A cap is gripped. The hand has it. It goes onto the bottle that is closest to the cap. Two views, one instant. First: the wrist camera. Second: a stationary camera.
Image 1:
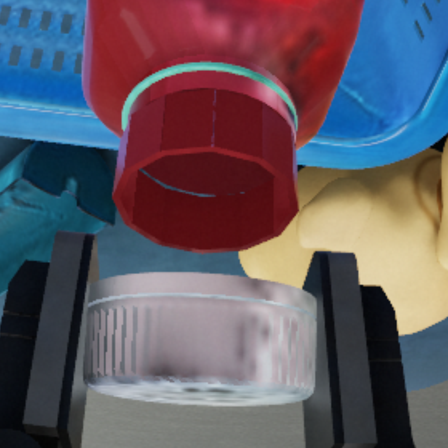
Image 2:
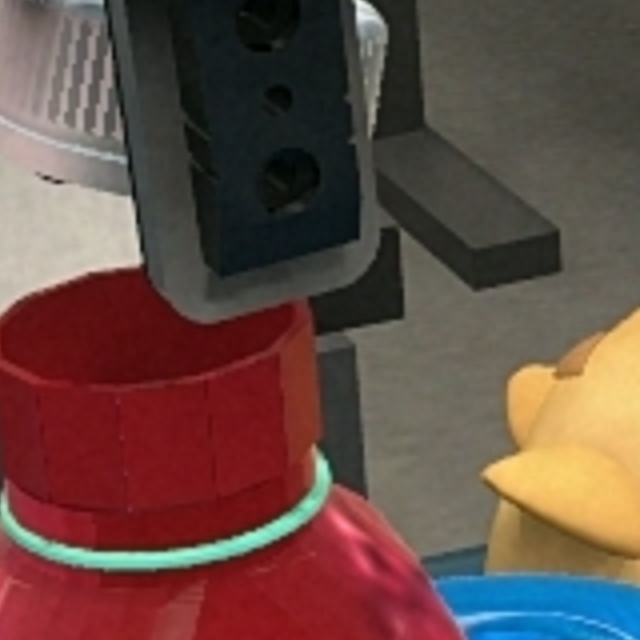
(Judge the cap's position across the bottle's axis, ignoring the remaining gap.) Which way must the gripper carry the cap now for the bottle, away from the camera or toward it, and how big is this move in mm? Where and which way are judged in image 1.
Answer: Toward the camera, 4.1 mm.

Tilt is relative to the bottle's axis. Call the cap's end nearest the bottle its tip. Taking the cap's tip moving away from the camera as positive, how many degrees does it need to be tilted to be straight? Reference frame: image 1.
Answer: 16°

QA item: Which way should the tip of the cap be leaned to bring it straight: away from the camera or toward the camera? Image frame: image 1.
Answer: The tip should be leaned 16° away from the camera.
